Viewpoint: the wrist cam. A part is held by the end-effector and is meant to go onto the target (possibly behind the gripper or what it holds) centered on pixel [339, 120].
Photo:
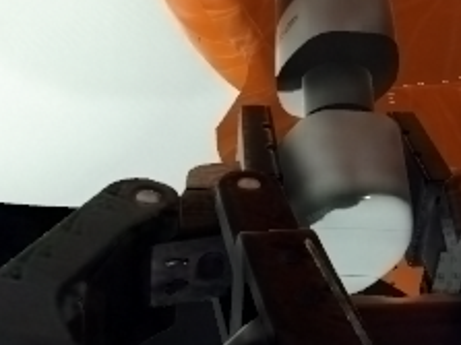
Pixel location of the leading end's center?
[331, 173]
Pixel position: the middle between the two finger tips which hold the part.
[323, 145]
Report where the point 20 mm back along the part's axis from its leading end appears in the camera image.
[338, 249]
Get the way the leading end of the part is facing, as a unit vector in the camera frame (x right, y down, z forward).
[0.02, -0.70, 0.71]
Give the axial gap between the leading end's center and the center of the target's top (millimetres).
17.4 mm
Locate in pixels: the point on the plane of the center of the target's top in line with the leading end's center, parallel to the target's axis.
[328, 106]
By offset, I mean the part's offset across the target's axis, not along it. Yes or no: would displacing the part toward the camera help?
No
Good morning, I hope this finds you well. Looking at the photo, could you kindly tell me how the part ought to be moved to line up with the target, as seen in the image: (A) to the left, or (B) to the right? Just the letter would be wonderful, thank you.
B
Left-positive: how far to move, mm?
-2.6 mm
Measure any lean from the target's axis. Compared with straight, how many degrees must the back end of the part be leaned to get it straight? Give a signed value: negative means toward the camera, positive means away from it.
+13°
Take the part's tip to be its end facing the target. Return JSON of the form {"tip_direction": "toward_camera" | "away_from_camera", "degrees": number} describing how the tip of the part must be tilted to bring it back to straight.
{"tip_direction": "toward_camera", "degrees": 13}
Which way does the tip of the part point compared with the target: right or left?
Left
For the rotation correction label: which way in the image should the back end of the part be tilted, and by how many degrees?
Left, 2°
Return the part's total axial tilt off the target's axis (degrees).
13°
